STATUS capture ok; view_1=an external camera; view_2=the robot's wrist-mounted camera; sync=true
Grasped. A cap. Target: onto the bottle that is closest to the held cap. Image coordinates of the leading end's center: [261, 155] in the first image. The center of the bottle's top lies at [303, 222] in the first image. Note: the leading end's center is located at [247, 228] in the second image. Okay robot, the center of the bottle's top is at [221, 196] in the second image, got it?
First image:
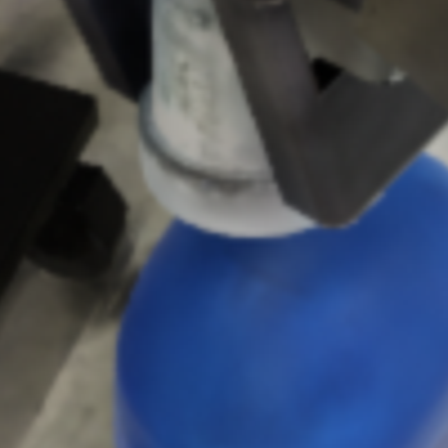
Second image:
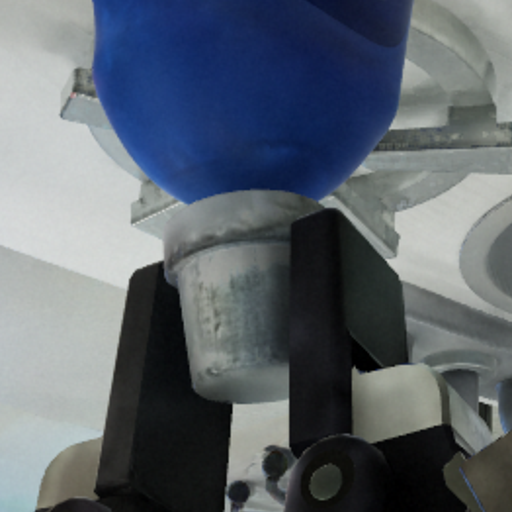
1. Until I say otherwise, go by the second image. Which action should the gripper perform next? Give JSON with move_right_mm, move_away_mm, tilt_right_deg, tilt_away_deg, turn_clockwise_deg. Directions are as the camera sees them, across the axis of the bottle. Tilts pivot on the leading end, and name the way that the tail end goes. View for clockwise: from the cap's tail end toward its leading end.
{"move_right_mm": -4.4, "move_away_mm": 3.8, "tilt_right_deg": -9, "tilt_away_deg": 0, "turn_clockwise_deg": 0}
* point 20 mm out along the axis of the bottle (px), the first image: [306, 97]
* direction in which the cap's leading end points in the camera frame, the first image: [0.12, 0.63, 0.77]
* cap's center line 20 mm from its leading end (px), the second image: [258, 356]
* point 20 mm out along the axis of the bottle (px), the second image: [209, 316]
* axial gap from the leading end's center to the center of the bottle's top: 0.0070 m
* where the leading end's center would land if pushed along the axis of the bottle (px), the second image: [251, 187]
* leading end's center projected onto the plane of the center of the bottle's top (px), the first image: [261, 197]
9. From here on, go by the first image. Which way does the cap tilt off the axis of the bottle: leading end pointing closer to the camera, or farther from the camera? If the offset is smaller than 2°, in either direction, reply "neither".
closer
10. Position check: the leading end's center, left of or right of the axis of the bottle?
left
